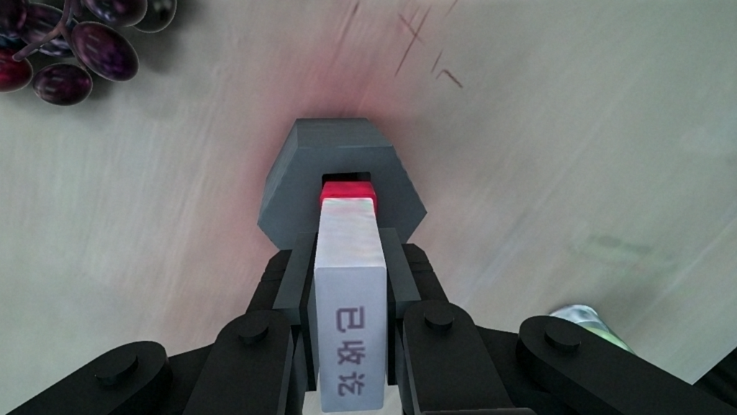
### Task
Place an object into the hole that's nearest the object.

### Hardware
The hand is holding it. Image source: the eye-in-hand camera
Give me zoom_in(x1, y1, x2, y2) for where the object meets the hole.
zoom_in(260, 95, 580, 415)
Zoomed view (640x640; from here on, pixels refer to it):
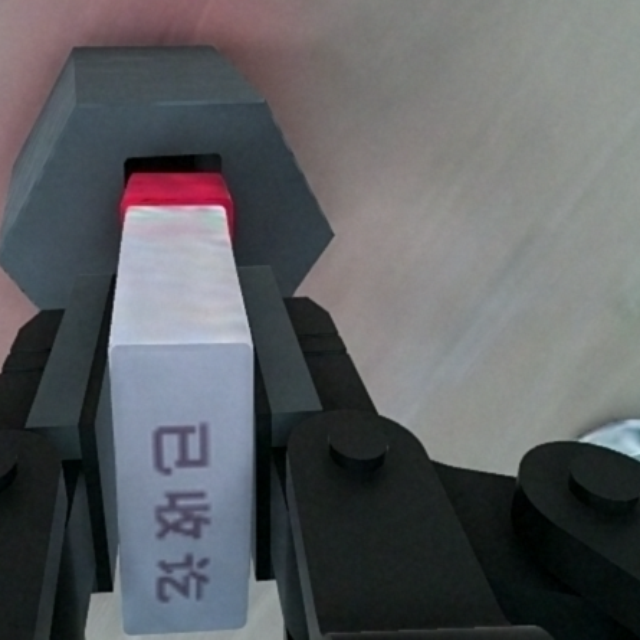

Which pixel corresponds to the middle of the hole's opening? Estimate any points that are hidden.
(173, 248)

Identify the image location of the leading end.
(177, 269)

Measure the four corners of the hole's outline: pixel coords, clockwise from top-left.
(123, 157), (222, 152), (216, 325), (129, 333)

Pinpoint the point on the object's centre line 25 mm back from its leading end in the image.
(178, 323)

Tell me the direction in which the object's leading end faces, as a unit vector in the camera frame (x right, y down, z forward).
[-0.07, -0.27, 0.96]

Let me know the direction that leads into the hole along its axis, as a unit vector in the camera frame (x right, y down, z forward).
[-0.20, -0.44, 0.88]

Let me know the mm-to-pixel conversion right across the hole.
5.0

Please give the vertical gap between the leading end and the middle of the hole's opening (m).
0.0050

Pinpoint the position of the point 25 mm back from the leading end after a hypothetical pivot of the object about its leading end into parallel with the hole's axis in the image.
(200, 347)

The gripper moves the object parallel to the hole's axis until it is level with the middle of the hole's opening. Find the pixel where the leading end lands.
(173, 256)

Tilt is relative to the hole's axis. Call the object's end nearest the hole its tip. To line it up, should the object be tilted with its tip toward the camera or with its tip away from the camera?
Tilt it 12° with its tip toward the camera.

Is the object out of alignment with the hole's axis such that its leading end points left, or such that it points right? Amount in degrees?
5° right

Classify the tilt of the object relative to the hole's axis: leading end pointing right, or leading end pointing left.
Right

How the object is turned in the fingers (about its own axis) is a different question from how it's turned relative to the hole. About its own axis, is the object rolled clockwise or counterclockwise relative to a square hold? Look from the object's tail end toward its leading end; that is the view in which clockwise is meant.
Clockwise

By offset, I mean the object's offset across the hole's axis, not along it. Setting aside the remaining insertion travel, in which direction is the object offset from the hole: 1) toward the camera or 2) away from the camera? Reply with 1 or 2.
2

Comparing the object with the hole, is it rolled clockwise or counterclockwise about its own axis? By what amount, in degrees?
1° clockwise
